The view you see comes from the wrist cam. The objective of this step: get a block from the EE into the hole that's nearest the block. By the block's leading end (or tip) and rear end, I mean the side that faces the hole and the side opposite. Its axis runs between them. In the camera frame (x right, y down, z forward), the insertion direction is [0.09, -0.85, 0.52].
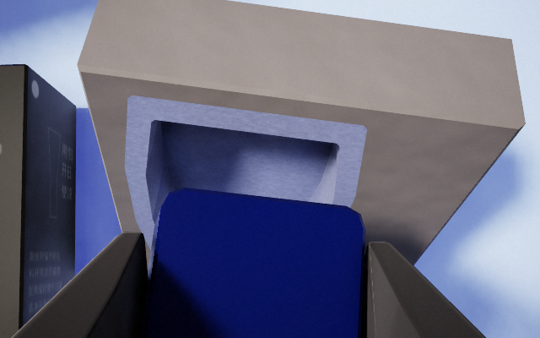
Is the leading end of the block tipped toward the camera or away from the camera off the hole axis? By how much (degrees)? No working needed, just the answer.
16 degrees toward

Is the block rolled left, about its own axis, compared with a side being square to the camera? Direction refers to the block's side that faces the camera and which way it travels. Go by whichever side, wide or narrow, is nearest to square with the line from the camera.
no

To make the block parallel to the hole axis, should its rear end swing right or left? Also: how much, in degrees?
1 degree left

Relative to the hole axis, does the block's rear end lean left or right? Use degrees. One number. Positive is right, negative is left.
1

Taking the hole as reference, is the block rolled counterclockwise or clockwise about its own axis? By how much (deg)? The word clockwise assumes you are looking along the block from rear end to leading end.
2 degrees clockwise

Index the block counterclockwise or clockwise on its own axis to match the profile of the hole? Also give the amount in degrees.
2 degrees counterclockwise

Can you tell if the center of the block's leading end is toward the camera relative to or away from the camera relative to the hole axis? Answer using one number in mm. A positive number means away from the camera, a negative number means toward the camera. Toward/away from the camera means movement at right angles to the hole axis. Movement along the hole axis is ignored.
-12.7

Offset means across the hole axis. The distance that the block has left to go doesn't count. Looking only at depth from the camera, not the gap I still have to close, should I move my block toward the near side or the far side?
Toward the far side.
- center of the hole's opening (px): [237, 209]
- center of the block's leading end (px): [252, 226]
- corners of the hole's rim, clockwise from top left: [136, 117], [354, 145], [305, 270], [157, 252]
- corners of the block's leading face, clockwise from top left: [152, 182], [378, 208], [312, 252], [171, 237]
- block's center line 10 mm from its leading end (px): [246, 285]
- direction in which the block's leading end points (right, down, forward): [0.09, -0.96, 0.26]
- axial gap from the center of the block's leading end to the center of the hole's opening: 9.4 mm
